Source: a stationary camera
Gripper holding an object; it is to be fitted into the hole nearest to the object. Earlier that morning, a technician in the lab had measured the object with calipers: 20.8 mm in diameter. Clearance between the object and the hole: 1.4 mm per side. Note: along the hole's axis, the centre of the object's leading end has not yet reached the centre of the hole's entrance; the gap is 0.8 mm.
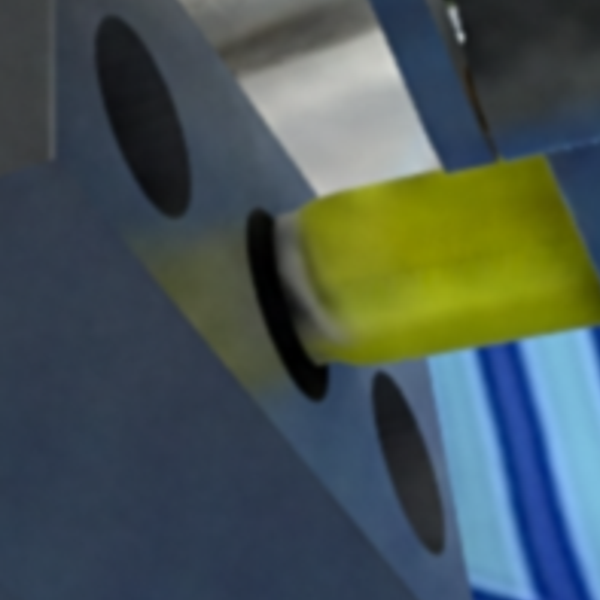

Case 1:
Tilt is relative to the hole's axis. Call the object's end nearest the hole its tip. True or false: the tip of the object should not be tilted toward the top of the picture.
True

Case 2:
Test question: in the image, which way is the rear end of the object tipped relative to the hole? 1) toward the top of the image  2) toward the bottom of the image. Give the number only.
2

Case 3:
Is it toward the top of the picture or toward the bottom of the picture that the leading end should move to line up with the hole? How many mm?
1.3 mm down

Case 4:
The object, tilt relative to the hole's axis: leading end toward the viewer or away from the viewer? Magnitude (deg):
3° toward

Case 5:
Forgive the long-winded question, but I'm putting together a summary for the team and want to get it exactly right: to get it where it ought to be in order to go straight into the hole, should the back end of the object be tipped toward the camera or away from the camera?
Toward
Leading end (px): x=299, y=288
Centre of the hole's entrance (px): x=288, y=303
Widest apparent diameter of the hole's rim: 204 px
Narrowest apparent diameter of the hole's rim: 55 px
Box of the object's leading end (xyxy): [273, 215, 325, 363]
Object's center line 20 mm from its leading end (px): x=463, y=255
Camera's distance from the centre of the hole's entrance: 22.9 cm
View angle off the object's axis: 77°
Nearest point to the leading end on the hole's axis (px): x=294, y=301
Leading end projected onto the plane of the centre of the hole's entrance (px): x=293, y=290
